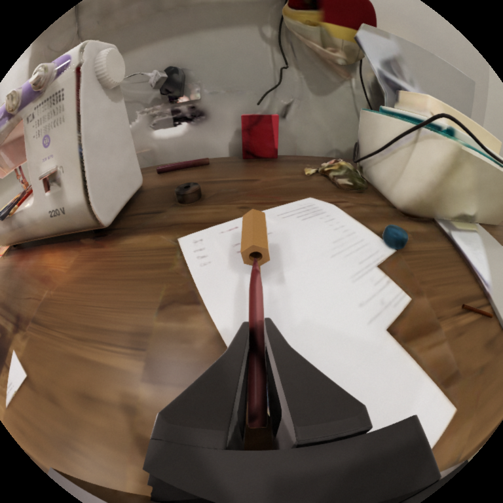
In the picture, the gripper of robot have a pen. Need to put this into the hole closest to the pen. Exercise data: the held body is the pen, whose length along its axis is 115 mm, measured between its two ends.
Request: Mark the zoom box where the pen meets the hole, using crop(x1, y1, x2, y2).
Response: crop(210, 220, 310, 320)
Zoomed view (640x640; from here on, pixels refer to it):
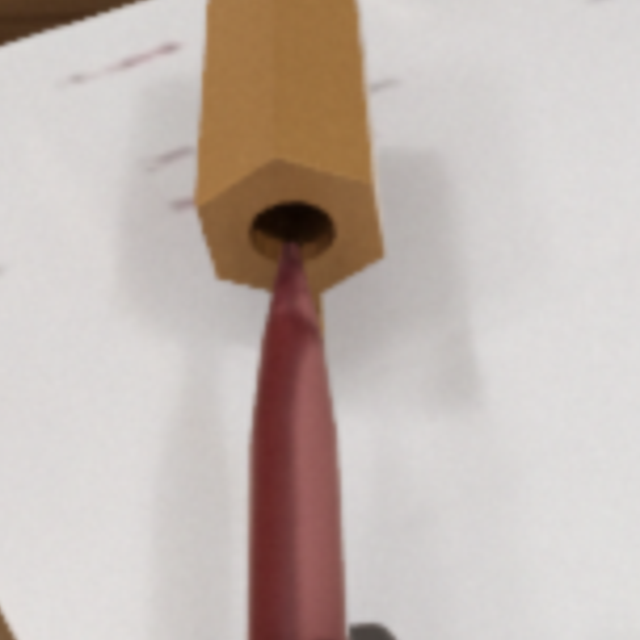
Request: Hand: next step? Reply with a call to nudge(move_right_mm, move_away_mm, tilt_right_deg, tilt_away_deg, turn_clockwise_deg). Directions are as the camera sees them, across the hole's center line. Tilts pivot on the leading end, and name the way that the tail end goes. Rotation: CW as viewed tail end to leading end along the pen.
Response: nudge(0.2, 0.3, 0, 0, 0)
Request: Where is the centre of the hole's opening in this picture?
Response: x=292, y=233
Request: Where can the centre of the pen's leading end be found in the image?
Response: x=290, y=244
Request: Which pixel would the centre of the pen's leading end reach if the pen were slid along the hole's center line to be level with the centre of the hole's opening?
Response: x=290, y=231
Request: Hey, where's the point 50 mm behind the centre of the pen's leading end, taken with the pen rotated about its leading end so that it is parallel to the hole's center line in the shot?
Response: x=296, y=610
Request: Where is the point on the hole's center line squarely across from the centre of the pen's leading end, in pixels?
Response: x=292, y=245
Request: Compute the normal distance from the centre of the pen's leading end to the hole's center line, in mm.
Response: 0.4 mm
